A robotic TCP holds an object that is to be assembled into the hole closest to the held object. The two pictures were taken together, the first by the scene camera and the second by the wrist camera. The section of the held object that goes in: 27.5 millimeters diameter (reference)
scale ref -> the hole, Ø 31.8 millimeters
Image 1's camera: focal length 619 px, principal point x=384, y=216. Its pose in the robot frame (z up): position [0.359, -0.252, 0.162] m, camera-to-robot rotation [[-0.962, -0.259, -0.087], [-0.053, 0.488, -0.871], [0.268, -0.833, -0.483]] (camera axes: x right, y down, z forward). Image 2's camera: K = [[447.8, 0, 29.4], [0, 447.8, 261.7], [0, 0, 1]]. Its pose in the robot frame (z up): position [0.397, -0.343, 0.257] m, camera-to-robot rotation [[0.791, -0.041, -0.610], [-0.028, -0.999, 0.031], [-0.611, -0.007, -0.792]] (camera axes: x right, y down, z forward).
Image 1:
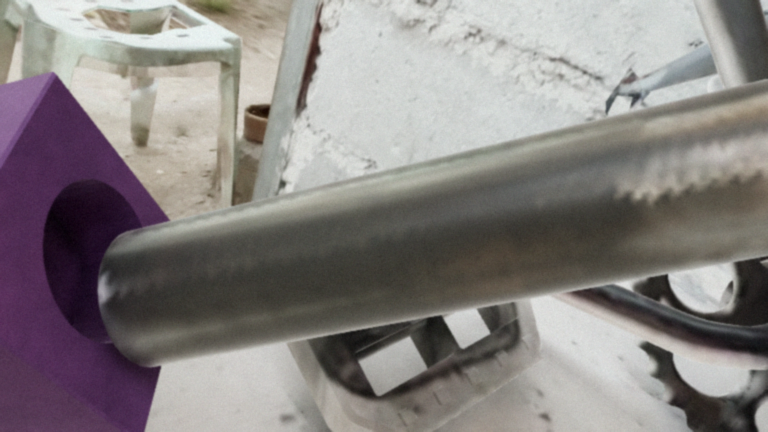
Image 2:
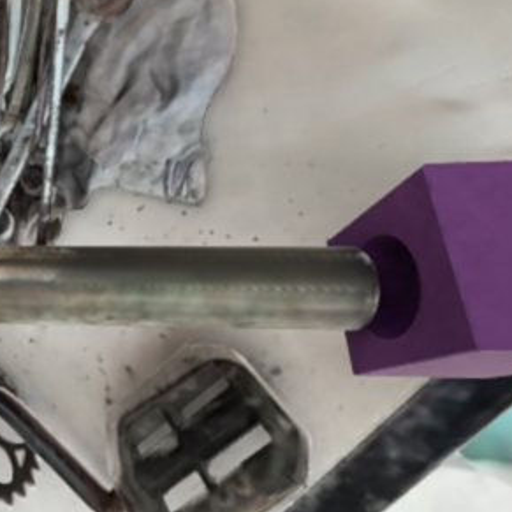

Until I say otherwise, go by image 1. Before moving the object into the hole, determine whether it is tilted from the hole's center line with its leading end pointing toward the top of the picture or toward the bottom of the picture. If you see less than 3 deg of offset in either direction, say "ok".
ok

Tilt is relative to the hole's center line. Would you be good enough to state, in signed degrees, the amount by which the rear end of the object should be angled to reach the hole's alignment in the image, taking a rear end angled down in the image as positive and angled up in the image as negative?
+2°

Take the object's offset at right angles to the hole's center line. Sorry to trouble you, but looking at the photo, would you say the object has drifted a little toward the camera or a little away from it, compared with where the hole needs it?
away

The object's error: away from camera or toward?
Away from the camera.

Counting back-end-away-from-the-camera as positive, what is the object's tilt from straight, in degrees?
-2 degrees

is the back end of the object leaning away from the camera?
no
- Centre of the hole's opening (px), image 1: x=104, y=260
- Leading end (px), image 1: x=144, y=298
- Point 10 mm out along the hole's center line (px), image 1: x=150, y=251
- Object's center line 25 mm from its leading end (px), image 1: x=256, y=274
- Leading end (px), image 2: x=351, y=288
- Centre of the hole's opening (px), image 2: x=382, y=286
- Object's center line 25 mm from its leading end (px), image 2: x=272, y=287
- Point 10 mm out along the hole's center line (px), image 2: x=346, y=286
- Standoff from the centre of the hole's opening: 0.3 cm
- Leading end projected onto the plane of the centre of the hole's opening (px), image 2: x=361, y=288
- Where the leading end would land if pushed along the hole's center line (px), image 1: x=130, y=300
